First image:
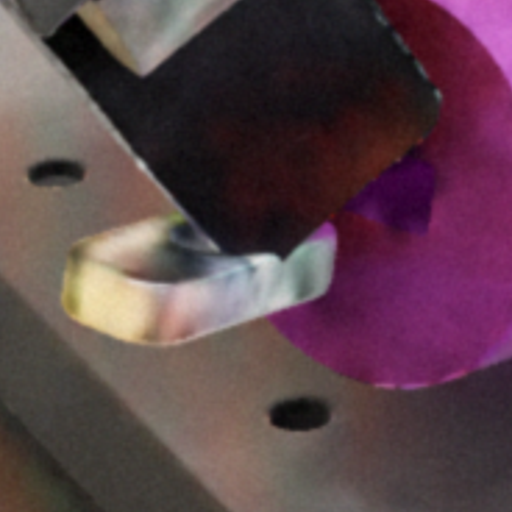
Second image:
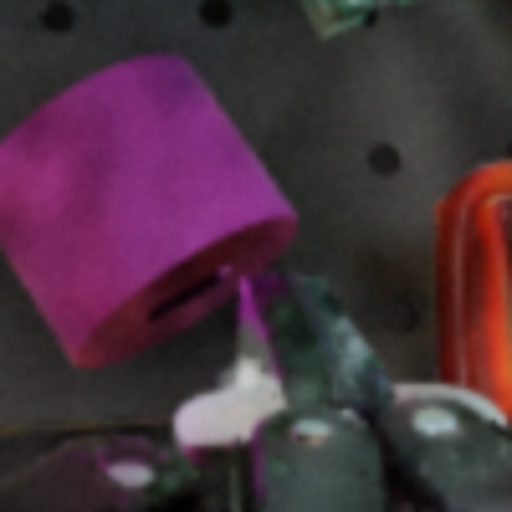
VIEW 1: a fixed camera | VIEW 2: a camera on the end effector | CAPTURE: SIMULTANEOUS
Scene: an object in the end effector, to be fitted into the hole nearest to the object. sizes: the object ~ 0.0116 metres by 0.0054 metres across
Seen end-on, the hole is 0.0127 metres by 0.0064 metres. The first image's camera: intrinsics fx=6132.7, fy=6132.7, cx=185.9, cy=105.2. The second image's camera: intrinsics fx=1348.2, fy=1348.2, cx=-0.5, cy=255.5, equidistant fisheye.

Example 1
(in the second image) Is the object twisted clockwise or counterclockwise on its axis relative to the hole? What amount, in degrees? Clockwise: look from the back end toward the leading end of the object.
2 deg clockwise
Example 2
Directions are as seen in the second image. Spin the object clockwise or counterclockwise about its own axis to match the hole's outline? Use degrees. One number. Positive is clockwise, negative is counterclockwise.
-2
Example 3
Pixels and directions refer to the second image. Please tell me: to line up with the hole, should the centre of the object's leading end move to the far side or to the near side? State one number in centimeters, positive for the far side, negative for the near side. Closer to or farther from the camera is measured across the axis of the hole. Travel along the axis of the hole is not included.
-0.3
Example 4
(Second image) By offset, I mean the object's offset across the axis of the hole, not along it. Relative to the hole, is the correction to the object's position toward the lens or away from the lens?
Toward the lens
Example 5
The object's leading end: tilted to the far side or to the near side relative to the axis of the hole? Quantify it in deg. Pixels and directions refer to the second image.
0 deg
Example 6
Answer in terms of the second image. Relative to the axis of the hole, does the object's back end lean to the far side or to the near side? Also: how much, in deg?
0 deg
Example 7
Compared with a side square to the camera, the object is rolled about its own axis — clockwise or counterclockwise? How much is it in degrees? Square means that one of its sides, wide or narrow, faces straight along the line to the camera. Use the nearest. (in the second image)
Unclear from this view: somewhere between 33 deg clockwise and 6 deg clockwise. A closer look or another angle would help.
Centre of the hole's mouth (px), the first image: (371, 181)
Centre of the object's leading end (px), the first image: (297, 237)
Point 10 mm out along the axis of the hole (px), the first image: (299, 205)
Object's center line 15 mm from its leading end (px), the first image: (184, 274)
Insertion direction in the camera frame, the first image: [0.61, -0.18, 0.77]
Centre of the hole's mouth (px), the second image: (188, 294)
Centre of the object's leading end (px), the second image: (232, 363)
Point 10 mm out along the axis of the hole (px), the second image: (228, 356)
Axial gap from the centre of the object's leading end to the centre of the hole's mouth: 1.1 cm
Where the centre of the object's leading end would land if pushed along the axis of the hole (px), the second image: (190, 298)
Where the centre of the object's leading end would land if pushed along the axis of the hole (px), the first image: (373, 212)
